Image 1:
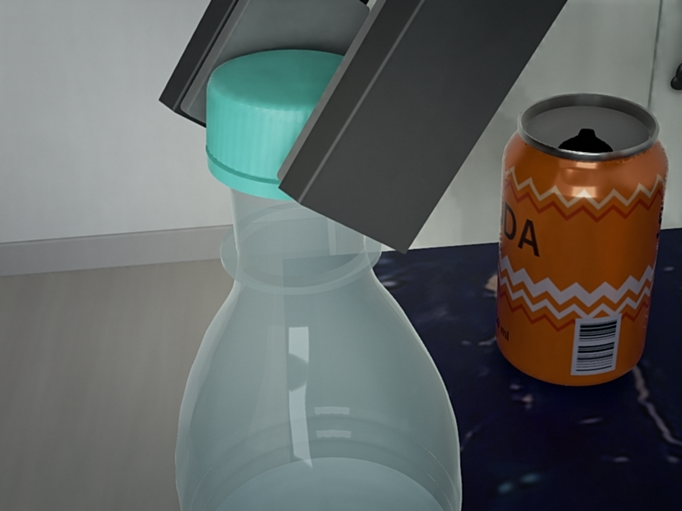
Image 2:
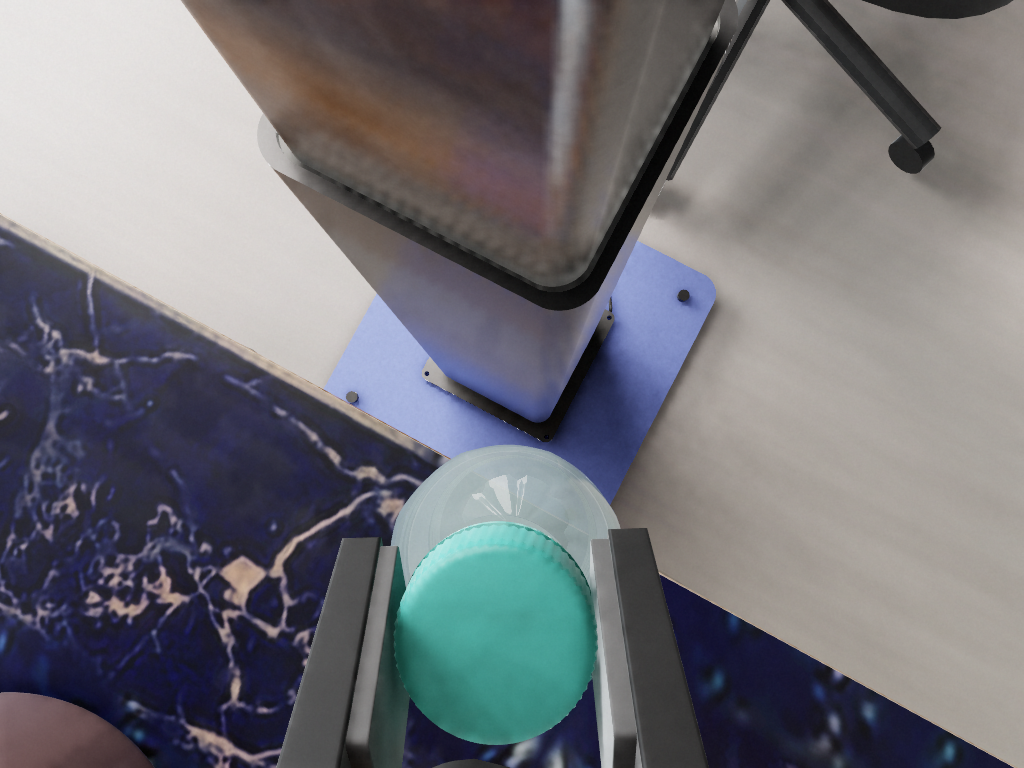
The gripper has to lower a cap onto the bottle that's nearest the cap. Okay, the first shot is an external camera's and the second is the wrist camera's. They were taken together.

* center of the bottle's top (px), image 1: (300, 240)
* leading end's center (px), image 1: (295, 160)
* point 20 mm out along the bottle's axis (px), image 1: (293, 149)
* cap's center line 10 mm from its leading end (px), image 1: (296, 111)
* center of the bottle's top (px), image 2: (499, 596)
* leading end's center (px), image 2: (498, 615)
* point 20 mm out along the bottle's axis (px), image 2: (495, 614)
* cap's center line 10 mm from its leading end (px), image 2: (496, 632)
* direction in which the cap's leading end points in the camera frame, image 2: [0.02, 0.02, 1.00]
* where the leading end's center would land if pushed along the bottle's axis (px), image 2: (502, 600)
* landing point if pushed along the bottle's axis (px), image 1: (302, 237)

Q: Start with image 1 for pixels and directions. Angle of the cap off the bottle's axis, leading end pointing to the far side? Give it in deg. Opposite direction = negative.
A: -3

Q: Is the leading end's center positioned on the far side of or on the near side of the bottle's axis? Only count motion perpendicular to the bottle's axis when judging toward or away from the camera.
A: far side

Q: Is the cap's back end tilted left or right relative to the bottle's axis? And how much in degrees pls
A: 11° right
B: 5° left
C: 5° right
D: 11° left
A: C

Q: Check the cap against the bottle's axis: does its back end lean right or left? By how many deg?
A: right, 5°

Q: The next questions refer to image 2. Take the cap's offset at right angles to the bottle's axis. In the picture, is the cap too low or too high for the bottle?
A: It's too low in the picture.
